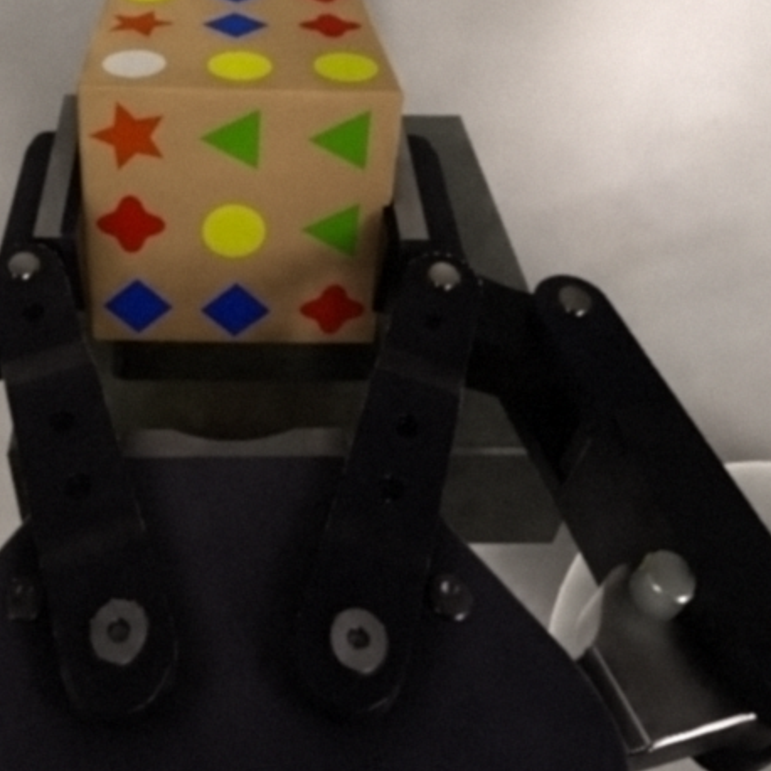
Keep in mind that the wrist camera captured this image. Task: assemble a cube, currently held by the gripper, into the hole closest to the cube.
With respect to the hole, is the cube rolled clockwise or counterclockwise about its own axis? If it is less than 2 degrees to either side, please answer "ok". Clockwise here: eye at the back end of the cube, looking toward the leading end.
ok

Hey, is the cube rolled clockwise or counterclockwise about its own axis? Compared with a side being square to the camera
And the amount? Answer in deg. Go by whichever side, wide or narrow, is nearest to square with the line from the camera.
Counterclockwise, 1 degree

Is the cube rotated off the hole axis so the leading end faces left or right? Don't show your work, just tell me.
Right

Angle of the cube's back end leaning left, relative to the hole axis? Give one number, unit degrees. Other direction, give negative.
2

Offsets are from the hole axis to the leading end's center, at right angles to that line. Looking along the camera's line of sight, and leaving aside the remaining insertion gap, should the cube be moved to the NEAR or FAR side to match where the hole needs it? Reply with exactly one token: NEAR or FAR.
FAR

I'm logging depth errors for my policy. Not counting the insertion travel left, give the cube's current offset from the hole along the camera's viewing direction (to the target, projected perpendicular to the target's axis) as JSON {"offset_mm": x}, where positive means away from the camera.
{"offset_mm": -2.8}

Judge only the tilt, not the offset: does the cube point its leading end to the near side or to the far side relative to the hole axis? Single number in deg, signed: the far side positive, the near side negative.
-9

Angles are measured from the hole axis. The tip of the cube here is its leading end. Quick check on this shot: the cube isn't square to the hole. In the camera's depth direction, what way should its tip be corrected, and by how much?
Away from the camera, 9°
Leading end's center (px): (232, 258)
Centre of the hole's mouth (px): (244, 274)
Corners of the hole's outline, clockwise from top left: (129, 188), (351, 190), (389, 380), (110, 380)
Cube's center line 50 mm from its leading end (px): (234, 47)
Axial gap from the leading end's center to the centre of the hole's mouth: 7.7 mm
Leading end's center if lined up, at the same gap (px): (246, 250)
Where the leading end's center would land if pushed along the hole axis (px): (231, 283)
